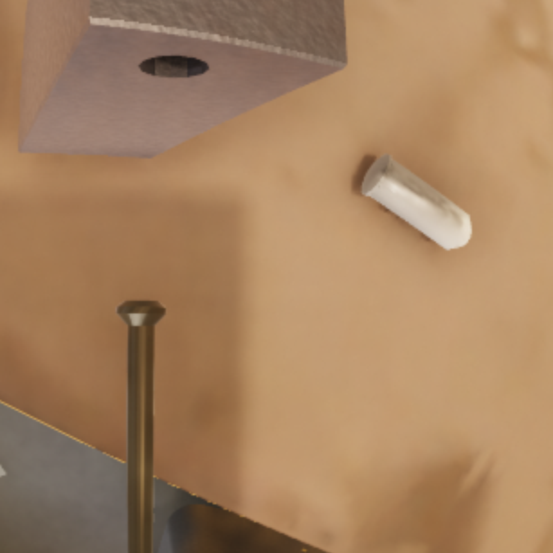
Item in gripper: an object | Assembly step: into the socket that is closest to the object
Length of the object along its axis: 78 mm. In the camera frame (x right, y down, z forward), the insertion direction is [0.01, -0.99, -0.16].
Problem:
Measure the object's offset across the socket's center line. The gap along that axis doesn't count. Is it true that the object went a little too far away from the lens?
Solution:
No
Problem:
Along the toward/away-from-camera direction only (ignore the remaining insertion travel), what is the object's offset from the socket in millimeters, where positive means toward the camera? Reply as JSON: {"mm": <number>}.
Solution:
{"mm": 3.6}
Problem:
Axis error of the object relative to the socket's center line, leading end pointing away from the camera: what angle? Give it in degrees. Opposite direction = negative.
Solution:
6
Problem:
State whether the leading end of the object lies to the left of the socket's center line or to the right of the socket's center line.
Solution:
Left
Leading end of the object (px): (141, 301)
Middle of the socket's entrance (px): (173, 67)
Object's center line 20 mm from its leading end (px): (140, 506)
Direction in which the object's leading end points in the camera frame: [0.01, -1.00, -0.05]
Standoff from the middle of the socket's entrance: 24.1 mm
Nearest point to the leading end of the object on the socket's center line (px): (170, 298)
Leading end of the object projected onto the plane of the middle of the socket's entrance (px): (145, 54)
